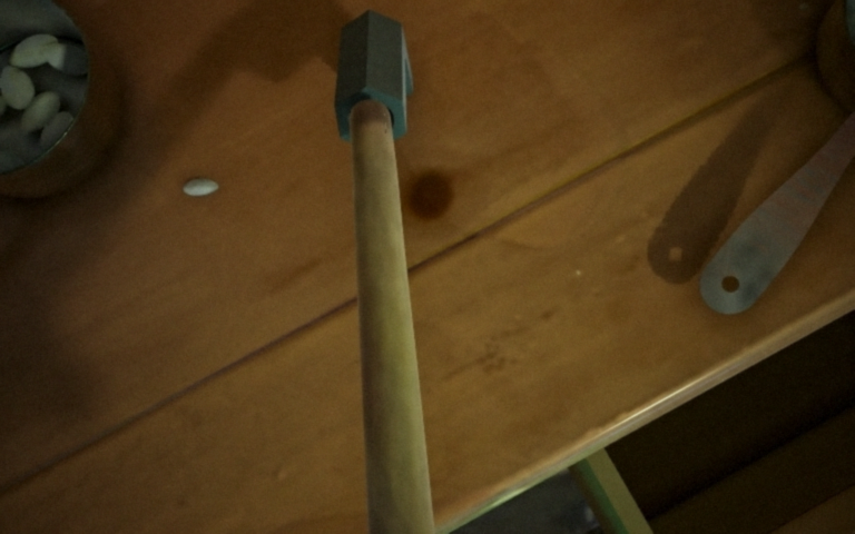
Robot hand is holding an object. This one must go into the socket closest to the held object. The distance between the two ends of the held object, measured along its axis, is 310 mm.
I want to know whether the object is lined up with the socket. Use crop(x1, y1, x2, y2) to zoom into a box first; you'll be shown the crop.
crop(310, 20, 480, 190)
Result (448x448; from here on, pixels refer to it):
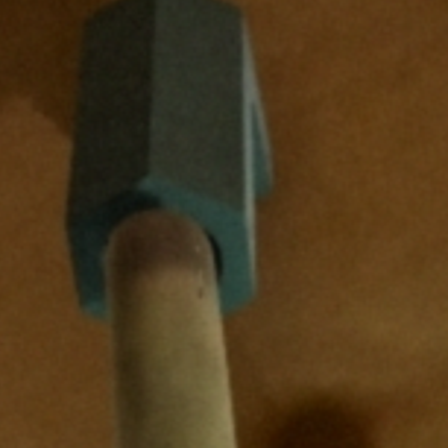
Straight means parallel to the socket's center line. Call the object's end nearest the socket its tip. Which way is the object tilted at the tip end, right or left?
Left
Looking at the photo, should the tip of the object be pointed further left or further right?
It should be pointed further right.
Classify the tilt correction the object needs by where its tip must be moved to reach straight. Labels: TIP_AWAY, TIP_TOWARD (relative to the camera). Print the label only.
TIP_AWAY
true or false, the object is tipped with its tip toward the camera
true
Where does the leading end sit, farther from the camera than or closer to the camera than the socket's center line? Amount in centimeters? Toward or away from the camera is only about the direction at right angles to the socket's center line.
0.66 cm closer
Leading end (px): [157, 240]
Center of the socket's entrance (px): [161, 263]
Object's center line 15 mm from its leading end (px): [164, 328]
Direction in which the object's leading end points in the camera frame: [-0.10, -0.73, 0.67]
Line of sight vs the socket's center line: 34 deg
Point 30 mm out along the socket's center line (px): [156, 430]
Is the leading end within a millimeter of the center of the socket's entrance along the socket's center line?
No
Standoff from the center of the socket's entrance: 0.54 cm
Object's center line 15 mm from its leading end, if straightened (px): [154, 321]
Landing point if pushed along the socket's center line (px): [158, 212]
